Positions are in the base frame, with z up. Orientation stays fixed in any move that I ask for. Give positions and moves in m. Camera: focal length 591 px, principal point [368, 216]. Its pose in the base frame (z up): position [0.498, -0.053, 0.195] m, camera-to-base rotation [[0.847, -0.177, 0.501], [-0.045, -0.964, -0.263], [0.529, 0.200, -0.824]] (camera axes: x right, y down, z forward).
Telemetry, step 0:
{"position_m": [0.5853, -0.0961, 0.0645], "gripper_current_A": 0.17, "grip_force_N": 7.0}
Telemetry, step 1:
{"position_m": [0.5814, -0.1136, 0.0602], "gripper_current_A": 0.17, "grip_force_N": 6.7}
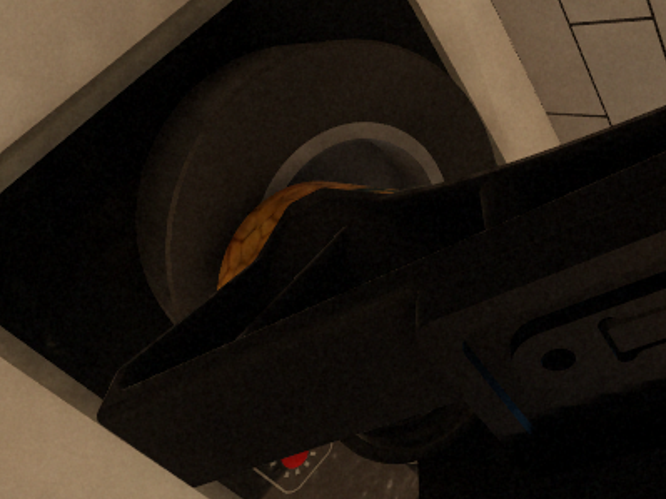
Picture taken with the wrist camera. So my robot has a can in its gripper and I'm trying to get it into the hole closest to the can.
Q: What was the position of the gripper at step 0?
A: [0.5853, -0.0961, 0.0645]
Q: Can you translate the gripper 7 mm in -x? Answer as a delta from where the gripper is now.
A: [-0.0070, 0.0000, 0.0000]
